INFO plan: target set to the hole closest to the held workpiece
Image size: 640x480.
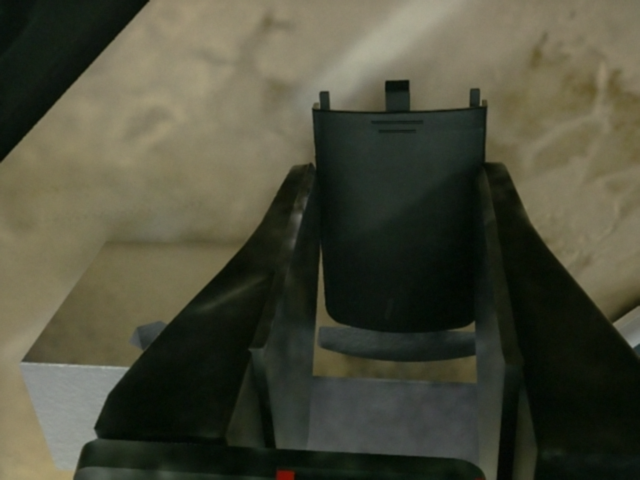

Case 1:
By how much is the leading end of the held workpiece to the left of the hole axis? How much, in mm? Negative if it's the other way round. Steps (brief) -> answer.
Leading end at (401, 326), hole at (400, 345)
Gap along the axis ≈ 4.6 mm
Pushed straight in, it lands at (401, 341)
Its miss has a component of 1.8 px to the right
Scale that way ≈ 4.0 px/mm
Offset = 1.8 / 4.0 = 0.4 mm
So: -0.4
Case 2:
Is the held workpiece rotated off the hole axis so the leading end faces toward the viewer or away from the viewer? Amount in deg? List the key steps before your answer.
If it were straight, the held workpiece would be seen about 51° from end-on
It's seen about 57° from end-on
Its back end leans 57 - 51 = 6° away from the viewer, so its leading end points toward the viewer
So: toward, 6 deg
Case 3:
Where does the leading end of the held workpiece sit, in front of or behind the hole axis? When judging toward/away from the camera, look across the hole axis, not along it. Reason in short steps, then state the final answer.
Leading end at (401, 326), hole at (400, 345)
Gap along the axis ≈ 4.6 mm
Pushed straight in, it lands at (401, 341)
Its miss has a component of 3.9 px away from the viewer
Scale that way ≈ 2.56 px/mm
Offset = 3.9 / 2.56 = 1.5 mm
So: behind
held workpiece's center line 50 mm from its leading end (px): (398, 135)
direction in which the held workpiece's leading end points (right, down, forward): [0.06, 0.90, 0.44]
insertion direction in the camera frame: [0.07, 0.85, 0.53]
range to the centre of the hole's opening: 19.4 cm
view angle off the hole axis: 50 deg
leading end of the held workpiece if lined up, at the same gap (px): (399, 330)
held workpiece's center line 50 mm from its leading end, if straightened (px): (398, 143)
